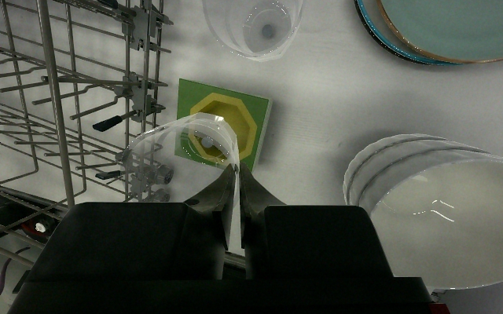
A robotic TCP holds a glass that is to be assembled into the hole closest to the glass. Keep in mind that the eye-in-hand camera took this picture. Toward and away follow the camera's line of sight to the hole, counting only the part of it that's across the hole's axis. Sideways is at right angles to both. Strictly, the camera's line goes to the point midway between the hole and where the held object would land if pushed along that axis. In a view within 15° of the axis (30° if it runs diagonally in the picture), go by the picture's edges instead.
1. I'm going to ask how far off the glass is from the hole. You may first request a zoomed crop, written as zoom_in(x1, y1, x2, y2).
zoom_in(100, 20, 310, 230)
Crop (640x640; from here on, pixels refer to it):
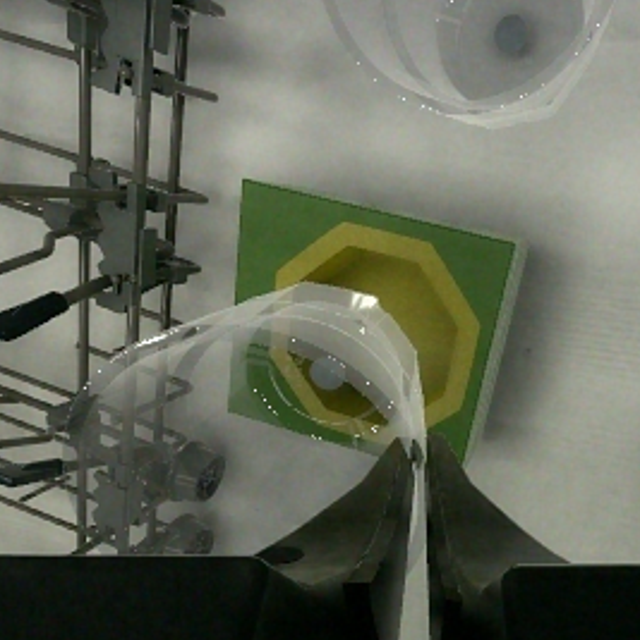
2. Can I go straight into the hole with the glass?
Not yet. Swing the glass's rear end 11.5° up in the image and 8.6° farther from the camera, pivoting on its leading end. Shift the glass 2.4 mm up in the image and 10.8 mm closer to the camera. Then slide it straight in.
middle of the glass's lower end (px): (331, 367)
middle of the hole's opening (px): (369, 340)
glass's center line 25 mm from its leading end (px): (315, 393)
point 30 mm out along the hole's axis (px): (337, 356)
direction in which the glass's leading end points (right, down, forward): [-0.01, -0.43, 0.90]
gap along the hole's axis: 18.2 mm
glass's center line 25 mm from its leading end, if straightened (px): (298, 385)
